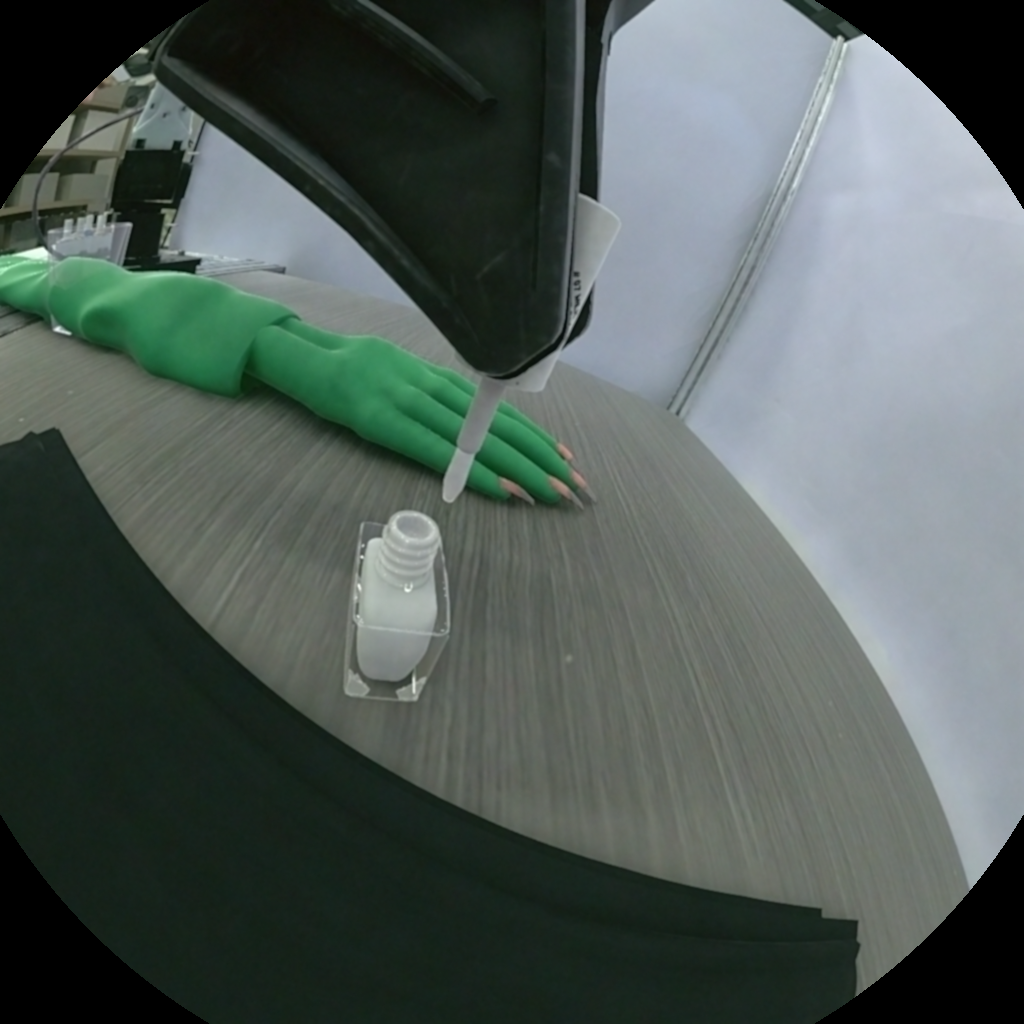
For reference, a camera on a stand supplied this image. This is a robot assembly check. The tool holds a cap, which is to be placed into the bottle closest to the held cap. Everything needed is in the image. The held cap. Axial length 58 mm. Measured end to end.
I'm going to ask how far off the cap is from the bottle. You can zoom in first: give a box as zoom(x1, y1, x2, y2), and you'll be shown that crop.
zoom(310, 310, 560, 560)
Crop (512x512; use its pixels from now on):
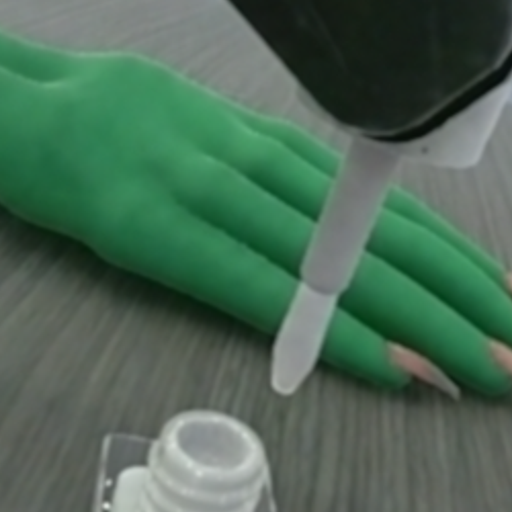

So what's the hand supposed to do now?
Shift the cap 4 mm to the left and 2 mm toward the viewer. Then push it straight in.

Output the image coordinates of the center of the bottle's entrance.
(214, 441)

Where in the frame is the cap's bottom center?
(282, 386)

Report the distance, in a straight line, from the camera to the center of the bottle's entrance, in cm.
8.2 cm

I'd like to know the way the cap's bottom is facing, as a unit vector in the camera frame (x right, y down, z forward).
[-0.38, 0.76, 0.52]

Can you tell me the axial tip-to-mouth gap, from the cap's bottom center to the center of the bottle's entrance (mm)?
7

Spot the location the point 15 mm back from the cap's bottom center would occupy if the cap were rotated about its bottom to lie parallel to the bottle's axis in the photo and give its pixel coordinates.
(333, 247)

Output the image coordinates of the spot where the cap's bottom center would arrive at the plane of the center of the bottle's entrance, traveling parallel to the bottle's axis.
(262, 441)

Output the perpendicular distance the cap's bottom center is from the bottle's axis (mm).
5
